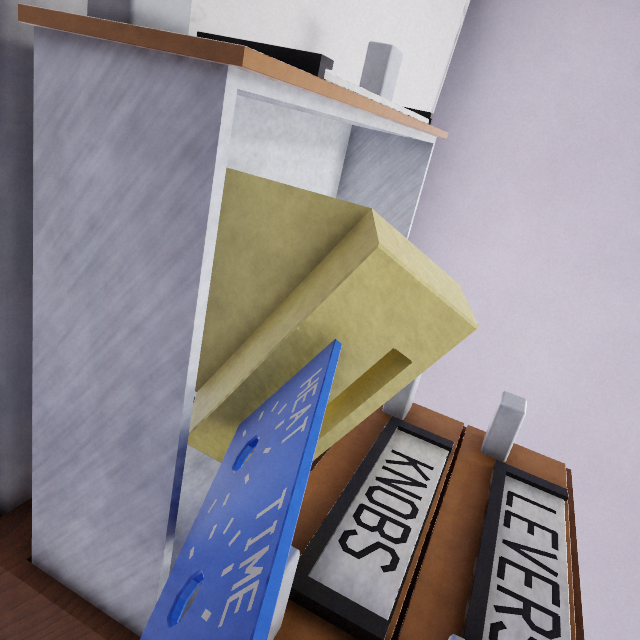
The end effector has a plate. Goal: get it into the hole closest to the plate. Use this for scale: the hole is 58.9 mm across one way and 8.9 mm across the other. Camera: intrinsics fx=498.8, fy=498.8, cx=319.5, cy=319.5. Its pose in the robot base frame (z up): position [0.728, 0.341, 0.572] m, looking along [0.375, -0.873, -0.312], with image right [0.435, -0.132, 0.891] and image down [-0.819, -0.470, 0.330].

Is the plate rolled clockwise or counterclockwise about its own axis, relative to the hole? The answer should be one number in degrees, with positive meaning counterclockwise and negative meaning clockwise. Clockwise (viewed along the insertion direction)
0

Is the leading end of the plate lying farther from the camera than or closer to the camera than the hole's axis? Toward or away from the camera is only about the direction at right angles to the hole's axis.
Closer

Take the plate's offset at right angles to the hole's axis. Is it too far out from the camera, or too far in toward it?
Too far in toward the camera, 10.4 mm.

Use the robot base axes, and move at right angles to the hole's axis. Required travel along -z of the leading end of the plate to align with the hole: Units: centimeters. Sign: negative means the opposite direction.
-1.82

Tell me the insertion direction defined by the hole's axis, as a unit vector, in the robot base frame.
[0.76, -0.48, -0.43]

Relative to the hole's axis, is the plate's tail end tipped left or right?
Left

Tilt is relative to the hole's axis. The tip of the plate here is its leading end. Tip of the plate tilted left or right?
Right

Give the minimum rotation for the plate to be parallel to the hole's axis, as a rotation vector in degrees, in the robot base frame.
[5, 8, 1]

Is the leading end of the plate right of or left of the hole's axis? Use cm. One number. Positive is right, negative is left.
-1.93

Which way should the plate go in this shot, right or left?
It should go right.

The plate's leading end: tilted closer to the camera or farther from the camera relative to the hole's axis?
Farther
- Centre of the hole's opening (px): (342, 405)
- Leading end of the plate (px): (287, 387)
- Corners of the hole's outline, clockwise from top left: (280, 444), (393, 347), (413, 361), (299, 455)
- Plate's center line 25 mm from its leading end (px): (267, 439)
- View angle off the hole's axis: 42 degrees
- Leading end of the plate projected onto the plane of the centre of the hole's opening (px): (287, 381)
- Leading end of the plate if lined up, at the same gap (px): (343, 412)
